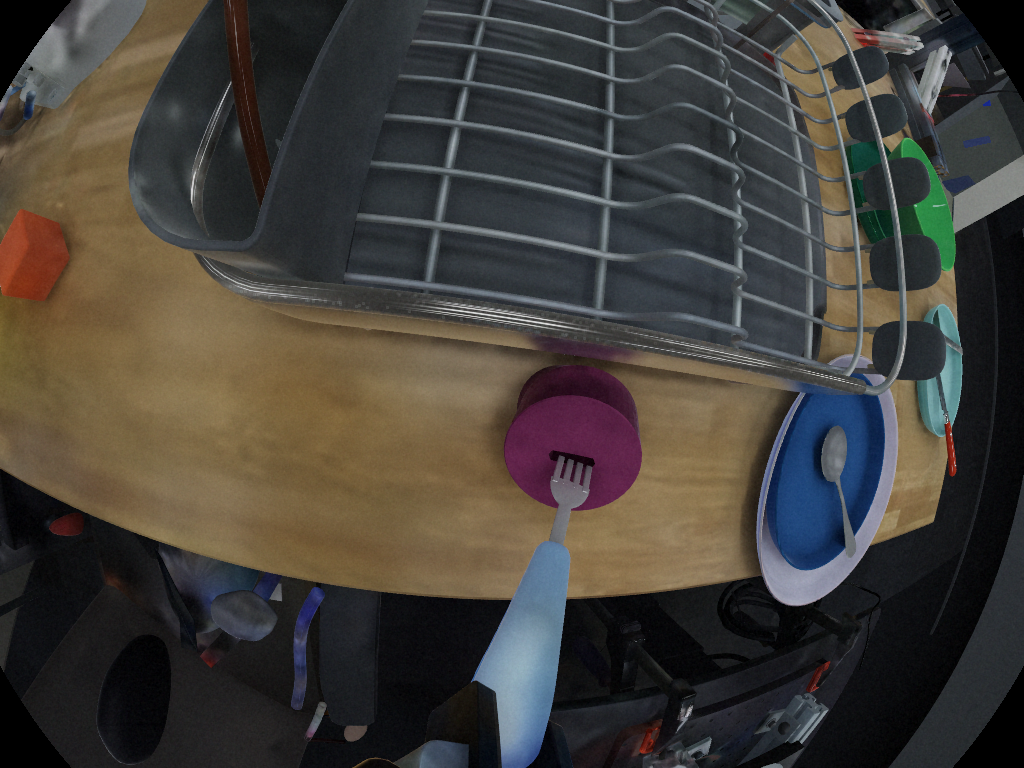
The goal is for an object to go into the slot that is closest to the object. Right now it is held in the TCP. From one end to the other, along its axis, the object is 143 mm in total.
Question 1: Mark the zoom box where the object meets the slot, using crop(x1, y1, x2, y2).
crop(490, 430, 620, 560)
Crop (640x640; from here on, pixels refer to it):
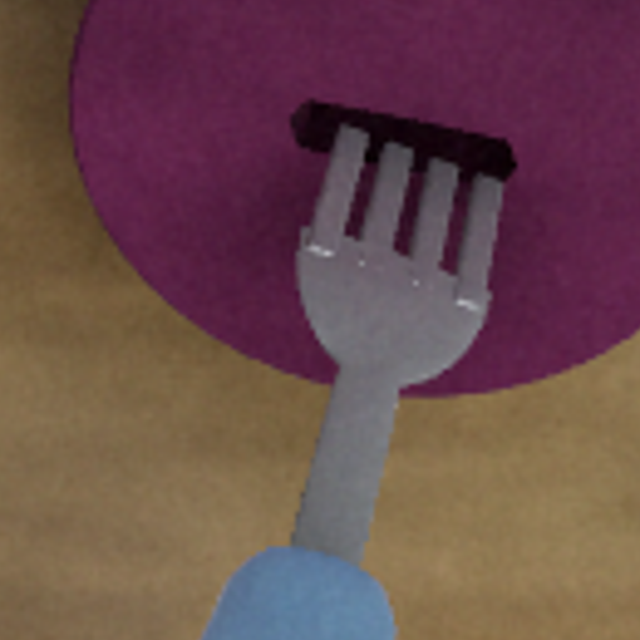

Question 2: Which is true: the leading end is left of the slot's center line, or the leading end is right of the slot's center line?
Right

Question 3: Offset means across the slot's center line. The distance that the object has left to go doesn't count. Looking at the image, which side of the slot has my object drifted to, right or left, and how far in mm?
Right, 2.1 mm

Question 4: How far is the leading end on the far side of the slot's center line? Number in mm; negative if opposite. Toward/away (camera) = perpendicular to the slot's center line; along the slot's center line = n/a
0.5

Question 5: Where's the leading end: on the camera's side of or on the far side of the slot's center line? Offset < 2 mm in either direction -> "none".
none

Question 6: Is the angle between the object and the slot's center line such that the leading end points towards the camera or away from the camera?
Towards

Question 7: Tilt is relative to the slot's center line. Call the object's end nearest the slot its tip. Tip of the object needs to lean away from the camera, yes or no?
Yes
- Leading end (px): [421, 155]

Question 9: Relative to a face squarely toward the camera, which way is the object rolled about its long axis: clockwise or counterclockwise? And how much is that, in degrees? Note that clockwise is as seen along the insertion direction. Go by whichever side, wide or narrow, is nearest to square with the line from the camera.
Clockwise, 10°
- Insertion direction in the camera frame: [0.22, -0.40, 0.89]
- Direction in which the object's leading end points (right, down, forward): [0.26, -0.44, 0.86]
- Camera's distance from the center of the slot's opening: 19.9 cm
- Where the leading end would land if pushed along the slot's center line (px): [422, 150]
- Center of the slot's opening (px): [402, 143]

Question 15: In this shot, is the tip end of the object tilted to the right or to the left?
It's tilted to the right.
